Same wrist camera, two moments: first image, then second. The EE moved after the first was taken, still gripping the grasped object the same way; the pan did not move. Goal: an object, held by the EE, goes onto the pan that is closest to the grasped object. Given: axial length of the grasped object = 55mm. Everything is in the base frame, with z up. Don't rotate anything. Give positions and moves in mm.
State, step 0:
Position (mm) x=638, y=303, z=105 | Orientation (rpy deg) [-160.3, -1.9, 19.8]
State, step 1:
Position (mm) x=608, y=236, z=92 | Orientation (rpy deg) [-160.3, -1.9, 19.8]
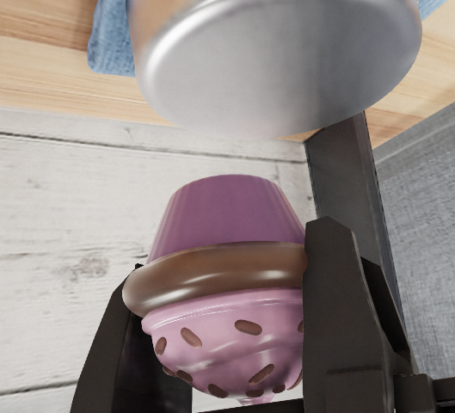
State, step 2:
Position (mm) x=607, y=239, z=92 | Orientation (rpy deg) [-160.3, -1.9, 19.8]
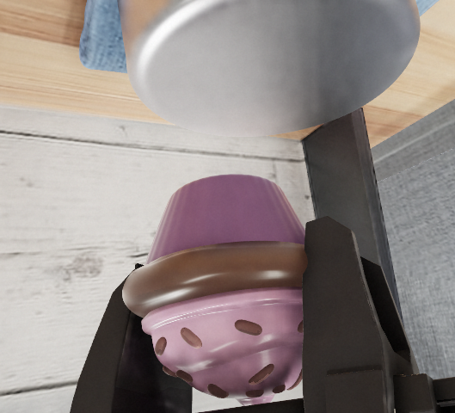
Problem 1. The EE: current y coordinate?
239
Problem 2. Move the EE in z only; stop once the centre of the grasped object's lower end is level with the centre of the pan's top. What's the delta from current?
x=0, y=0, z=-38
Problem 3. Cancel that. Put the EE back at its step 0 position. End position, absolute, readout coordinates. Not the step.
x=638, y=303, z=105
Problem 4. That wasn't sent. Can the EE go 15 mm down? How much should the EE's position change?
x=0, y=0, z=-15
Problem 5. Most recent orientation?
[-160.3, -1.9, 19.8]
